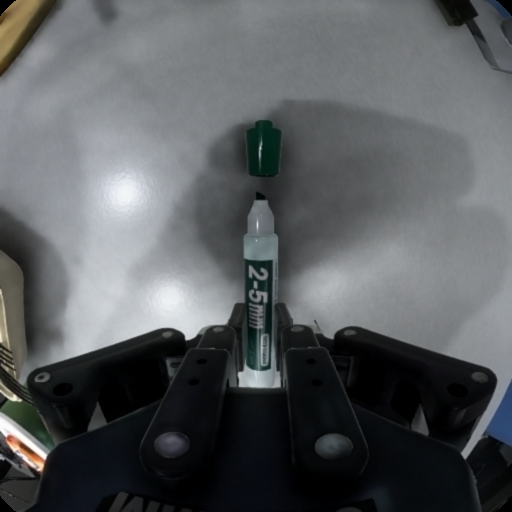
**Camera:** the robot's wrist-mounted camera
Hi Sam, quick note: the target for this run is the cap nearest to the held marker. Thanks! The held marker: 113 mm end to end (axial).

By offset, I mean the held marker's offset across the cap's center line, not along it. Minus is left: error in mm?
-2 mm
